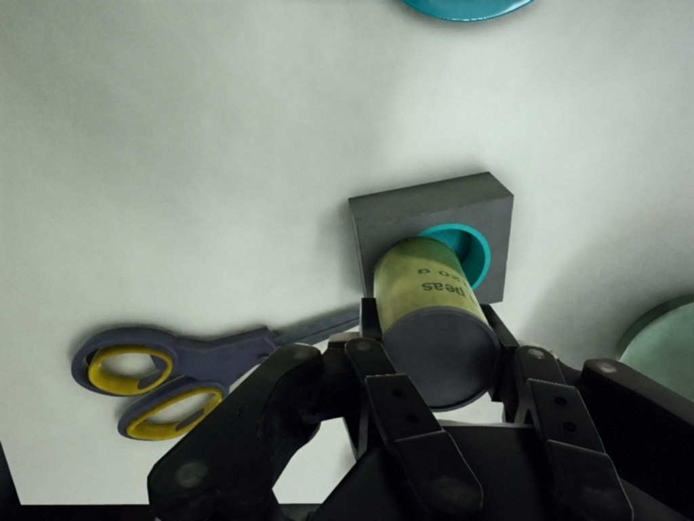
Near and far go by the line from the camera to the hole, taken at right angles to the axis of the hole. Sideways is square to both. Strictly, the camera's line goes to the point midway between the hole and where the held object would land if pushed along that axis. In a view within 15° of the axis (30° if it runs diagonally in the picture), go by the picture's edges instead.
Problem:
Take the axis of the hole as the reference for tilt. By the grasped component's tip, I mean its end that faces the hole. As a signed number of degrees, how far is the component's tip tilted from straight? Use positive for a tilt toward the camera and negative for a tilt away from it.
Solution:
-13°

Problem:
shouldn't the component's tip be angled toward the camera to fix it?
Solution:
yes

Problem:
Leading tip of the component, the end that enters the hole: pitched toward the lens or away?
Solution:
Away

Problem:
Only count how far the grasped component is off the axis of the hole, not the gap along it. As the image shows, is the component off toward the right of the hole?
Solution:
No

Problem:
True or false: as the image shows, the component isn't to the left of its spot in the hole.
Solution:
False

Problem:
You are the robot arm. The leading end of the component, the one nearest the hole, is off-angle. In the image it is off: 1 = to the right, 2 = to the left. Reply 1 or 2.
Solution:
1

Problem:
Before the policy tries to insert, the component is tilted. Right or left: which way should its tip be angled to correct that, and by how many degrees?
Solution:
Left, 4 degrees
